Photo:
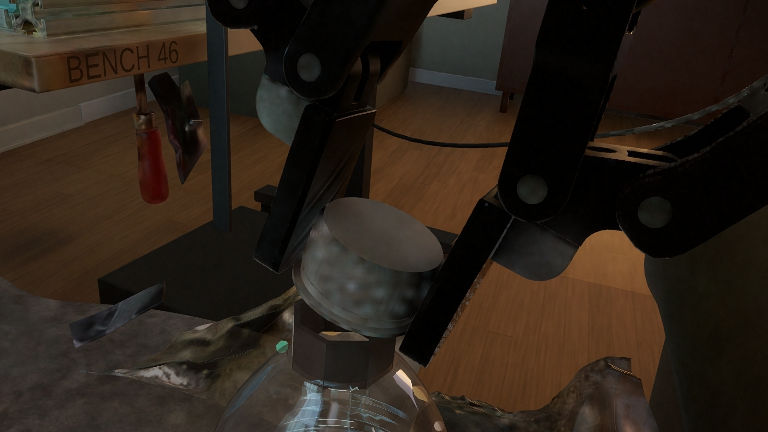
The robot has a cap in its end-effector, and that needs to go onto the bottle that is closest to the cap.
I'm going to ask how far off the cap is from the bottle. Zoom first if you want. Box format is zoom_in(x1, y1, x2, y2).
zoom_in(220, 160, 470, 410)
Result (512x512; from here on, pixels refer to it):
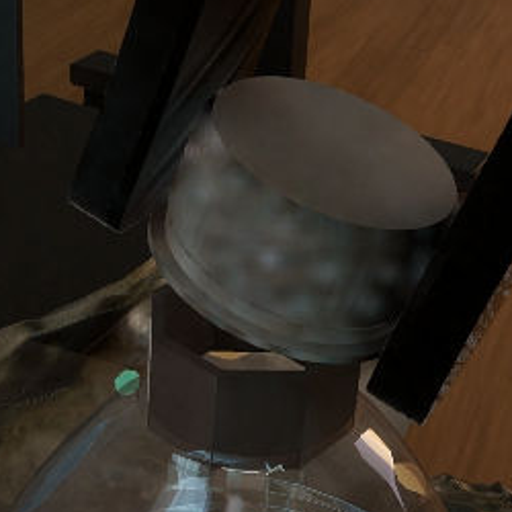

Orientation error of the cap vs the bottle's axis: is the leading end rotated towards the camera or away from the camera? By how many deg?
away, 4 degrees

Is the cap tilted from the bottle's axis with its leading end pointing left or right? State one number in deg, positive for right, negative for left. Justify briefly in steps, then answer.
Leading end at (284, 266)
10 mm back along its center line: (317, 191)
If it were straight, that would be at (292, 183)
The difference has a component of 25.6 px right
At about 9.62 px/mm, that's 25.6 / 9.62 = 2.7 mm
Its tail end leans asin(2.7 / 10) = 16° that way, so its leading end points left
So: -16

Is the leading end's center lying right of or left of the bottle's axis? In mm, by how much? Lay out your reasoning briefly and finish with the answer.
Leading end at (284, 266), bottle at (256, 315)
Gap along the axis ≈ 7.0 mm
Pushed straight on, it lands at (279, 321)
Its miss has a component of 23.5 px right
Scale that way ≈ 9.13 px/mm
Offset = 23.5 / 9.13 = 2.6 mm
So: right, 2.6 mm

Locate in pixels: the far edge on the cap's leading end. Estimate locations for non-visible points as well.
(292, 192)

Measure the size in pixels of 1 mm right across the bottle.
9.1

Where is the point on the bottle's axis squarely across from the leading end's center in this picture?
(260, 260)

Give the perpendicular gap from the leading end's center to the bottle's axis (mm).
2.7 mm
